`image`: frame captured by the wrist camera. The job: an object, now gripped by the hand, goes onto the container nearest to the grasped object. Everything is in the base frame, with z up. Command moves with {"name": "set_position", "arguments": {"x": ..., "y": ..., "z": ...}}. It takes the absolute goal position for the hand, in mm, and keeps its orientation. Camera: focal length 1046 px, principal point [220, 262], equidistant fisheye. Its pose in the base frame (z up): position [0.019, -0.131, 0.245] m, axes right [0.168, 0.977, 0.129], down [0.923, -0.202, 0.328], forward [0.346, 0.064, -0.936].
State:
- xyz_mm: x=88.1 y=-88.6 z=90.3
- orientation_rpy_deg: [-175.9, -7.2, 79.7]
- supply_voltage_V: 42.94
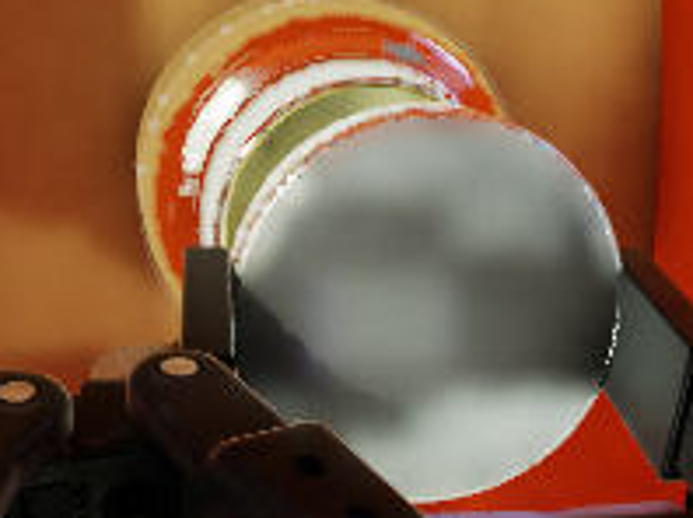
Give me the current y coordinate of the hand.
-88.6 mm

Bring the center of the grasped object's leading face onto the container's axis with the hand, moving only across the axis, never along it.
{"name": "set_position", "arguments": {"x": 85.4, "y": -89.3, "z": 90.3}}
